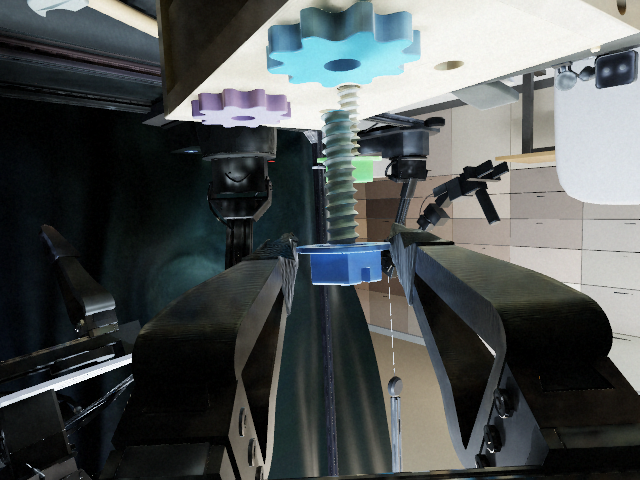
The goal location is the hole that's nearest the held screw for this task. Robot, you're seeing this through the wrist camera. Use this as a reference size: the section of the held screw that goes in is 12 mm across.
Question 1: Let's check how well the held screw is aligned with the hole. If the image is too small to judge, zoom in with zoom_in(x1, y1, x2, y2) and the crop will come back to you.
zoom_in(220, 10, 440, 230)
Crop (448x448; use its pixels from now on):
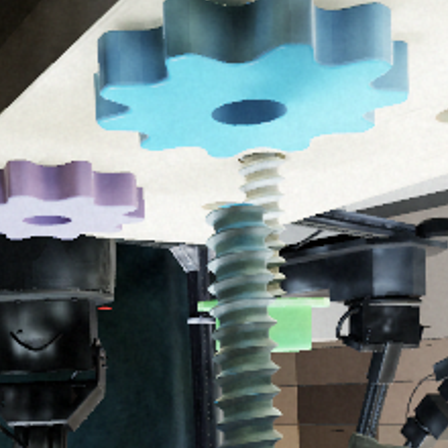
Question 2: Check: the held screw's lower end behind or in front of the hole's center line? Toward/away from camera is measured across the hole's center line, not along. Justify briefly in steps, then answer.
Leading end at (235, 210), hole at (249, 113)
Gap along the axis ≈ 16.7 mm
Pushed straight in, it lands at (231, 110)
Its miss has a component of 4.1 px toward the viewer
Scale that way ≈ 1.98 px/mm
Offset = 4.1 / 1.98 = 2.1 mm
Answer: in front
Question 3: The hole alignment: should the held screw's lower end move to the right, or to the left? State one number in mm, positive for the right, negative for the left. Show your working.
Leading end at (235, 210), hole at (249, 113)
Gap along the axis ≈ 16.7 mm
Pushed straight in, it lands at (231, 110)
Its miss has a component of 17.9 px to the left
Scale that way ≈ 5.78 px/mm
Offset = 17.9 / 5.78 = 3.1 mm
Answer: 3.1
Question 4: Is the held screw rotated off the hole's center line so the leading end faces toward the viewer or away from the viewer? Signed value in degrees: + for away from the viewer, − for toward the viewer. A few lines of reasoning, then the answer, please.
If it were straight, the held screw would be seen about 78° from end-on
It's seen about 74° from end-on
Its rear end leans 78 - 74 = 4° toward the viewer, so its leading end points away from the viewer
Answer: 4
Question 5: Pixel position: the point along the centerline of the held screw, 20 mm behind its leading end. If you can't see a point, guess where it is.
(240, 325)
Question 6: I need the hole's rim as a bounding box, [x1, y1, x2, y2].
[211, 99, 287, 126]
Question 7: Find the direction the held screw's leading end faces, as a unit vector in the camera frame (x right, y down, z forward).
[-0.05, -1.00, -0.03]
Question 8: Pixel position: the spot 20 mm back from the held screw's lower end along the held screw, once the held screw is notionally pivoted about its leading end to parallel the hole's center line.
(240, 326)
